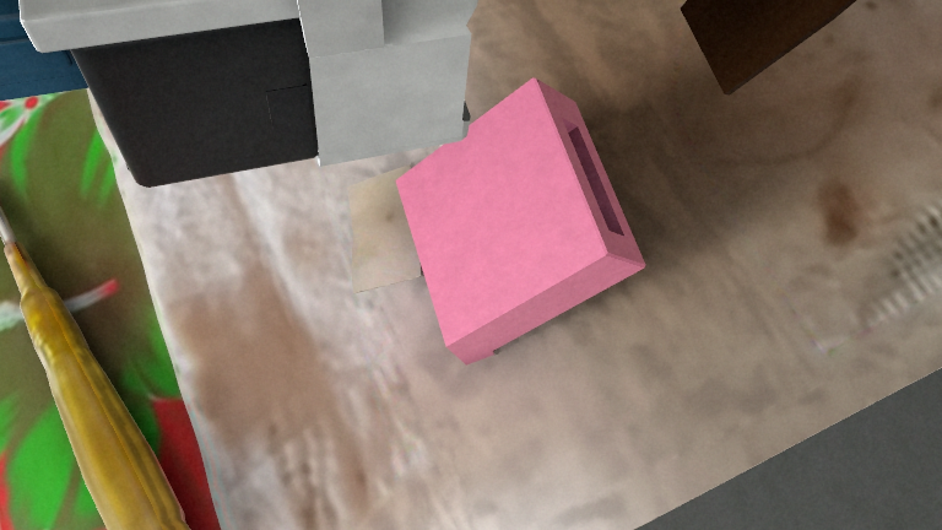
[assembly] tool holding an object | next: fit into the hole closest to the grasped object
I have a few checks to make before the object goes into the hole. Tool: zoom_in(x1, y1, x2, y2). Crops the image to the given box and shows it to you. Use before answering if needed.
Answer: zoom_in(470, 0, 840, 370)
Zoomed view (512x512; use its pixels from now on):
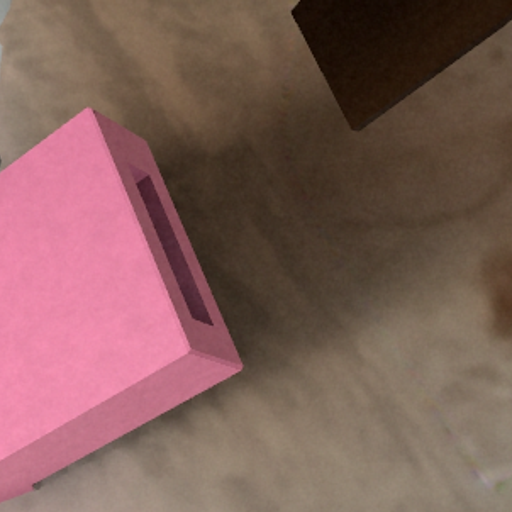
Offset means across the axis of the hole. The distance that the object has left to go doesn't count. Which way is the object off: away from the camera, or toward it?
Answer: toward
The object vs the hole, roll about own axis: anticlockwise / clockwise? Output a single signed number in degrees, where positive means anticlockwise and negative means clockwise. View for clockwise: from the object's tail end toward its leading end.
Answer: -0.3
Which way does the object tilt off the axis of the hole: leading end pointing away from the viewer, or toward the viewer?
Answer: Away
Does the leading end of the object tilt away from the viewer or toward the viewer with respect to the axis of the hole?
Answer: Away
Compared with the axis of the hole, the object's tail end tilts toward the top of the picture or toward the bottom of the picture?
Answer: Up
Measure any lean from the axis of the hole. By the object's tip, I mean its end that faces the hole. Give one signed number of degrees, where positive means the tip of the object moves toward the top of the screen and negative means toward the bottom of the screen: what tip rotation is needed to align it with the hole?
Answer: 8.3
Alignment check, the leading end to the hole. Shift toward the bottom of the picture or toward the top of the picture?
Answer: Down
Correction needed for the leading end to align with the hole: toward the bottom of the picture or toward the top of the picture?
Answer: Down
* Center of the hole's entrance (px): [169, 242]
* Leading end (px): [323, 70]
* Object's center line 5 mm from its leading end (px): [353, 42]
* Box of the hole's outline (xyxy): [126, 161, 214, 326]
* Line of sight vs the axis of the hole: 71.4 deg
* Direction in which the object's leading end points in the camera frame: [-0.52, 0.48, 0.71]
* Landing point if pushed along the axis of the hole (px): [113, 212]
